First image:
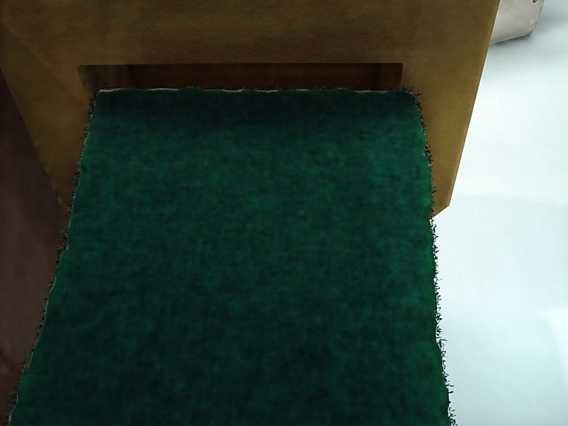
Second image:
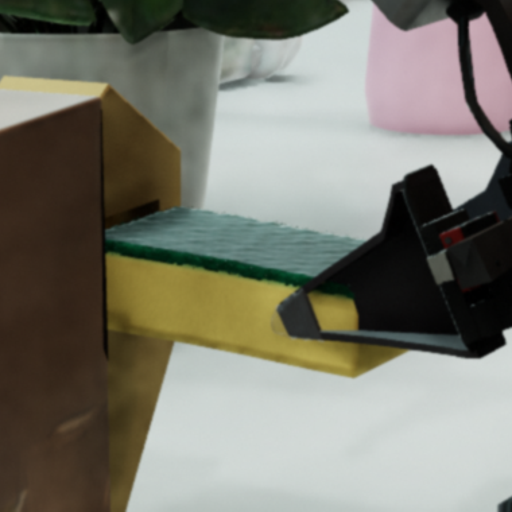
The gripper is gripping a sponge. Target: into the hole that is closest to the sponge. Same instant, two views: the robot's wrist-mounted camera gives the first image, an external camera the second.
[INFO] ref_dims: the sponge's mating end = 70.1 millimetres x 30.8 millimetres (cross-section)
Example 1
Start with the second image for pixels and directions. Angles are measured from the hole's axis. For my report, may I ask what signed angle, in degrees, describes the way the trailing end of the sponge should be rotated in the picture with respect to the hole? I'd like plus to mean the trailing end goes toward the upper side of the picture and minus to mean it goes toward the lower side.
+4.2°

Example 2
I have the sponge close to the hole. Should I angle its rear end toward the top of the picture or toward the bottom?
Top

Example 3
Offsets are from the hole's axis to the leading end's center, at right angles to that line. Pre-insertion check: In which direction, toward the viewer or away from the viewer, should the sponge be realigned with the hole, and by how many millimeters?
Toward the viewer, 3.8 mm

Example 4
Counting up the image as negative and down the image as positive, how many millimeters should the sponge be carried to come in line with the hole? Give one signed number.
+0.9 mm

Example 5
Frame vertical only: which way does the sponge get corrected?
Toward the bottom
